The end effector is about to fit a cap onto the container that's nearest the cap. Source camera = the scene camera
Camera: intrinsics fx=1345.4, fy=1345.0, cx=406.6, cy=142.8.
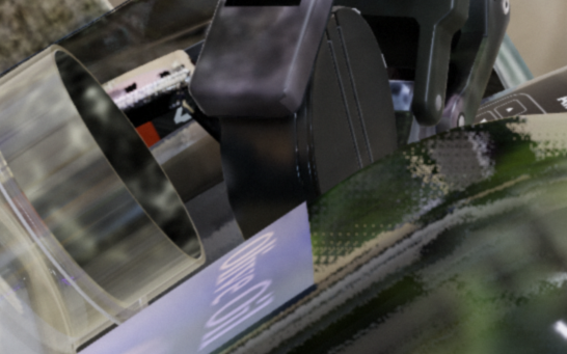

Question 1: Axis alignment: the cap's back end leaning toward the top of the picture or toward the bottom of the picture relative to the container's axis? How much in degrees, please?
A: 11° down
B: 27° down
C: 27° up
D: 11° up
B
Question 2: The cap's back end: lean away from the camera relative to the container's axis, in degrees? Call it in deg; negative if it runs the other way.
-23
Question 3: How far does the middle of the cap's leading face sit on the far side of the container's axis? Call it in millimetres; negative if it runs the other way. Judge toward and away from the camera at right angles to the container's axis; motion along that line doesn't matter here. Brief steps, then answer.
Leading end at [273, 141], container at [130, 154]
Gap along the axis ≈ 22.1 mm
Pushed straight on, it lands at [188, 198]
Its miss has a component of 22.6 px further from the camera
Scale that way ≈ 0.73 px/mm
Offset = 22.6 / 0.73 = 31.0 mm
Answer: 31.0
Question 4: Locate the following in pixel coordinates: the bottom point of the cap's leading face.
[293, 262]
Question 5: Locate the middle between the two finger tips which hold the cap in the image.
[288, 199]
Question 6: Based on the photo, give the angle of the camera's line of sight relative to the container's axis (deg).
81°
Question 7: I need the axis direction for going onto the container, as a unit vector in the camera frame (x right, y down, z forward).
[-0.83, 0.55, -0.02]
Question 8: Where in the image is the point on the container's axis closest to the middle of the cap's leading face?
[225, 90]
